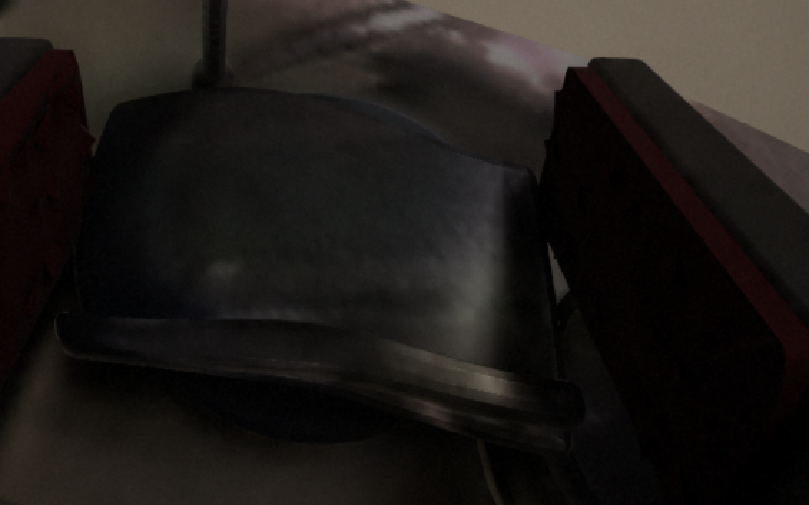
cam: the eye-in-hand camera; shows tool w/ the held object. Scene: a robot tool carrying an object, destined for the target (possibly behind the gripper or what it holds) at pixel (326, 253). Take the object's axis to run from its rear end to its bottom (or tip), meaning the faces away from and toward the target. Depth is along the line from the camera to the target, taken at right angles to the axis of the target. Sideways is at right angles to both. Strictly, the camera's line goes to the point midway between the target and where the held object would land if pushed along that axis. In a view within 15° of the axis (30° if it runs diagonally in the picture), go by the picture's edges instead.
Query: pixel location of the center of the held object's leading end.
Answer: (325, 244)
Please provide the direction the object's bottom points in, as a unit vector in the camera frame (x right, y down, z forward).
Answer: [-0.03, 0.43, 0.90]
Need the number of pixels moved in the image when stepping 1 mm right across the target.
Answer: 9.3
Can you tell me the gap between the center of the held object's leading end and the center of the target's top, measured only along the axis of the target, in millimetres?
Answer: 4.8 mm
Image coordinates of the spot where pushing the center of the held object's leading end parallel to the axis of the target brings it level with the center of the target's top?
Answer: (319, 255)
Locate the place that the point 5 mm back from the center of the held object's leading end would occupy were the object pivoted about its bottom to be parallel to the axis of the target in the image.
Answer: (332, 231)
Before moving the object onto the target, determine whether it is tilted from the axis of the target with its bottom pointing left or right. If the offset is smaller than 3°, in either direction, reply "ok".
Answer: Right
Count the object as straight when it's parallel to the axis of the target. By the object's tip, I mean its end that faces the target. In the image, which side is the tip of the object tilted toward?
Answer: Right
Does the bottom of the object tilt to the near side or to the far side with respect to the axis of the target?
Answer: Near side
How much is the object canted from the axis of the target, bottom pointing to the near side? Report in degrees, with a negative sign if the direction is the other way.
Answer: +5
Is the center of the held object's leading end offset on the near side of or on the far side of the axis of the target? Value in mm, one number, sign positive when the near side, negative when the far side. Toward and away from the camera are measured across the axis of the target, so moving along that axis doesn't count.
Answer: +0.5
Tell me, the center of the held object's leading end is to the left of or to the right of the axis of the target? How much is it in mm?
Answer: Left, 0.6 mm
